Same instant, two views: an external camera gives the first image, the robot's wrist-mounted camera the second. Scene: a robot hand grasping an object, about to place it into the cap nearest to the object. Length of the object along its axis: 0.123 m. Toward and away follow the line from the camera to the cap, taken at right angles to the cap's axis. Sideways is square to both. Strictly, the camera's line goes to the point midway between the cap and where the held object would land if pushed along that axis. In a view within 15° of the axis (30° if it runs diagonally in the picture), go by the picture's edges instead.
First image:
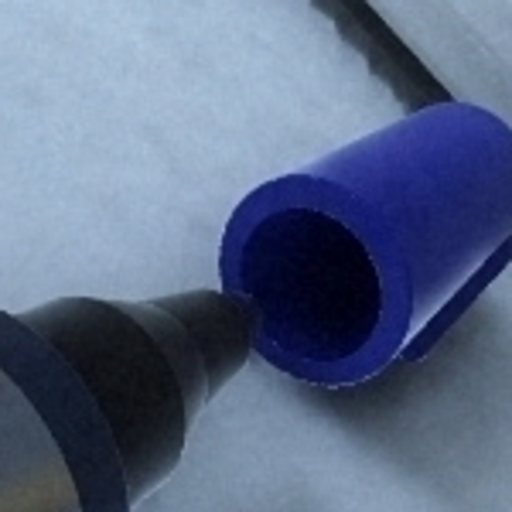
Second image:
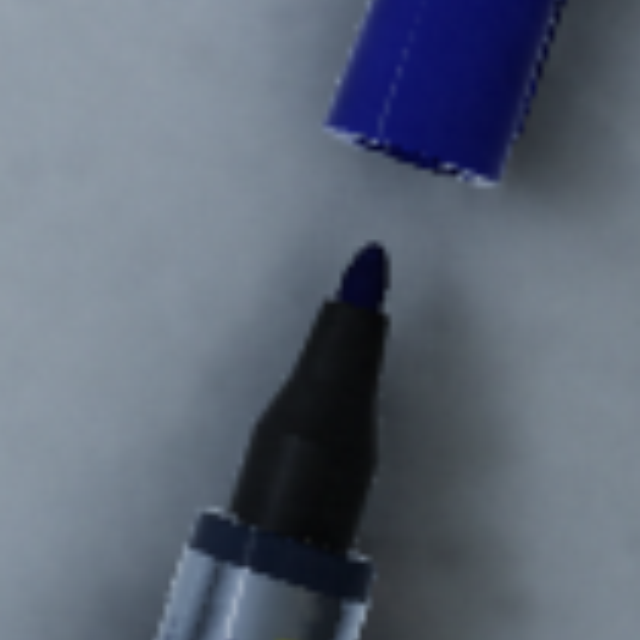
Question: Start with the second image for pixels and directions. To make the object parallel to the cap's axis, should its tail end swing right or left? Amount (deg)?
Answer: left, 2°
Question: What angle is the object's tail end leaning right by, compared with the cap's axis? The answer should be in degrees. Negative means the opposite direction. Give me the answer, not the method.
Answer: 2
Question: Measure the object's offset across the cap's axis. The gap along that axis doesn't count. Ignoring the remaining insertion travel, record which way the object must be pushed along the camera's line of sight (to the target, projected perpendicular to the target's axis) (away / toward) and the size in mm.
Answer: Away, 2 mm
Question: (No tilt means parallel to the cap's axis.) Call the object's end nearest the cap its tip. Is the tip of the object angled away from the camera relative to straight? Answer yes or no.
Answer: yes
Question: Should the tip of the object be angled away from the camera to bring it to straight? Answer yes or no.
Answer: no
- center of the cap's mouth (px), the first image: [308, 287]
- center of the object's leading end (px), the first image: [254, 308]
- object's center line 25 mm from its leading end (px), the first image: [51, 425]
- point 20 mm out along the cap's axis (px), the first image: [171, 387]
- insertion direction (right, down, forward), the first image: [0.53, -0.49, 0.69]
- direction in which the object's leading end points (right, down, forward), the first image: [0.47, -0.40, 0.78]
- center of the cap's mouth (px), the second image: [408, 157]
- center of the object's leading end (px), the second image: [377, 242]
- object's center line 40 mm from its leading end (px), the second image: [259, 629]
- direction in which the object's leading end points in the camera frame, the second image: [0.30, -0.95, 0.09]
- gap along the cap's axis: 9 mm
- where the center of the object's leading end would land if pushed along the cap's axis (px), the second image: [407, 156]
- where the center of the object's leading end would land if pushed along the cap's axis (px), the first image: [311, 268]
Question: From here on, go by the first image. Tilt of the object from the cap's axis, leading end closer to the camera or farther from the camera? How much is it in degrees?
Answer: farther, 7°
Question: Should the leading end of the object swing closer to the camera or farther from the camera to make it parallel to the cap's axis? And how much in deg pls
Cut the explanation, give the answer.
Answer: closer, 7°
